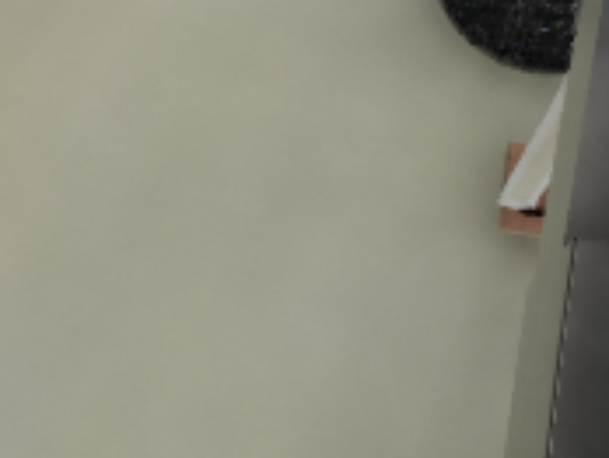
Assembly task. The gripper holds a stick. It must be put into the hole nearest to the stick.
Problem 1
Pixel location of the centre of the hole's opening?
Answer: [536, 210]

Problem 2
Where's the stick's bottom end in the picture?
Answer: [515, 204]

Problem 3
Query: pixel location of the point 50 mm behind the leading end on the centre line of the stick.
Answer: [551, 148]

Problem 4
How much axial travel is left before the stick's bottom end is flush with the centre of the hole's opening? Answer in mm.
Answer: Unclear when looking along the axis: roughly 0 to 19 mm. A look from the side would help.

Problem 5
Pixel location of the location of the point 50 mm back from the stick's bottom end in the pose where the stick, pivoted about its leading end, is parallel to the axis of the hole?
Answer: [536, 180]

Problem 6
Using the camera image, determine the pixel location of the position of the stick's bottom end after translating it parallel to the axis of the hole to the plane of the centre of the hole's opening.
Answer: [512, 208]

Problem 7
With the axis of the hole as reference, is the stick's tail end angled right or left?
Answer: right

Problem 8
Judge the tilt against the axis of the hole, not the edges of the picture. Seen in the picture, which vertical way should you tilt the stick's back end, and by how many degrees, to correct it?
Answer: Down, 9°

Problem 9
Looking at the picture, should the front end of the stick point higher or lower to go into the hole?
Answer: higher

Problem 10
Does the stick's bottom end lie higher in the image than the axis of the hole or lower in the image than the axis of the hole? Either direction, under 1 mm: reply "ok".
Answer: ok
